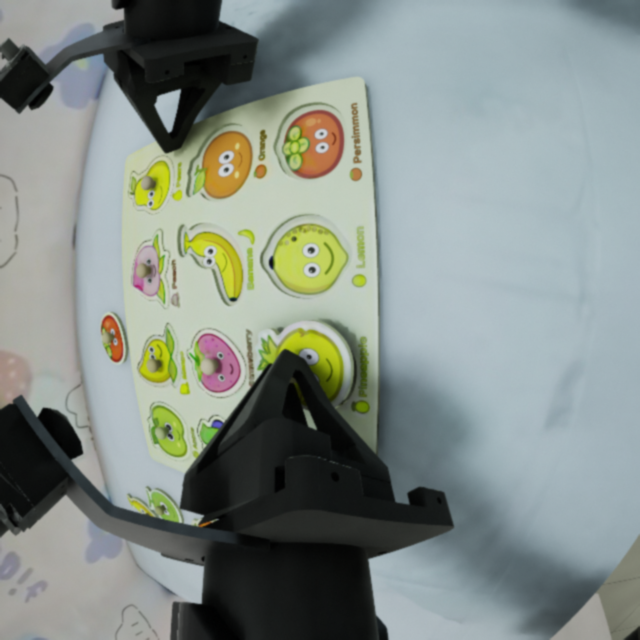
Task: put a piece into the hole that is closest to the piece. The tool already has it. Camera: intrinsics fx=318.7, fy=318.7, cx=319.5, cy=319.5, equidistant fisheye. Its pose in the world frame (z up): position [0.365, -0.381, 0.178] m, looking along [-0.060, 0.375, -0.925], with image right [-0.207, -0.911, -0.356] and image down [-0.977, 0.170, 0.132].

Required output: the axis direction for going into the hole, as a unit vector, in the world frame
[0.00, 0.00, -1.00]
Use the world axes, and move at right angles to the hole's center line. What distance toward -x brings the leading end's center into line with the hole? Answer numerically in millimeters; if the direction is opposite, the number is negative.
5.6
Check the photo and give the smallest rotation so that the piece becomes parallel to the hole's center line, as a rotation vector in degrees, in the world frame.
[8, -3, 0]
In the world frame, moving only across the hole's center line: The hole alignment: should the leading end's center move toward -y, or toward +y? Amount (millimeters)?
+y, 4.9 mm
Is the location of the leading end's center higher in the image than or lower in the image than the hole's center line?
higher
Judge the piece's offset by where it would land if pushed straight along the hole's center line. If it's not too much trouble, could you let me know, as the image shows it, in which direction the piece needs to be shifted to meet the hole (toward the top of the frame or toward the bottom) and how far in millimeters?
Toward the bottom of the frame, 6.5 mm
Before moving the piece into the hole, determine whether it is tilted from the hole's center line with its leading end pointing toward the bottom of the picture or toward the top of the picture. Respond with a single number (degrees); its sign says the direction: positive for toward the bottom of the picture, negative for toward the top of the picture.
2
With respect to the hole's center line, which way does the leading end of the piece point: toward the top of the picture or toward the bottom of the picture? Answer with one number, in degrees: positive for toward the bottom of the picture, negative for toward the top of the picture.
2
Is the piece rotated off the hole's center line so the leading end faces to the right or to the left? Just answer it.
right
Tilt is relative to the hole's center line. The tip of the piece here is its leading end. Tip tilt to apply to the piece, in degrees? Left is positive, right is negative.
+8°
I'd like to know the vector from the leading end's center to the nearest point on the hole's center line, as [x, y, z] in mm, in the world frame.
[-5.6, 4.9, 0.0]
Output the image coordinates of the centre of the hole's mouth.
[304, 369]
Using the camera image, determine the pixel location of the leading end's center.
[301, 365]
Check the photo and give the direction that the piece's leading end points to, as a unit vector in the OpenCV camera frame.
[0.49, -0.10, 0.87]
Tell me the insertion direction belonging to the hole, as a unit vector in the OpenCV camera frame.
[0.36, -0.13, 0.93]
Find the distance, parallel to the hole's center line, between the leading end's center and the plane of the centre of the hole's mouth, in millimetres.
12.7 mm
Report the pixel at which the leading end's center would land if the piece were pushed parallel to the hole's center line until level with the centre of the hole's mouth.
[310, 360]
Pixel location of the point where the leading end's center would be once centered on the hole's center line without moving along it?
[296, 375]
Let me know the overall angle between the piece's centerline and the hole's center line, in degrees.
8°
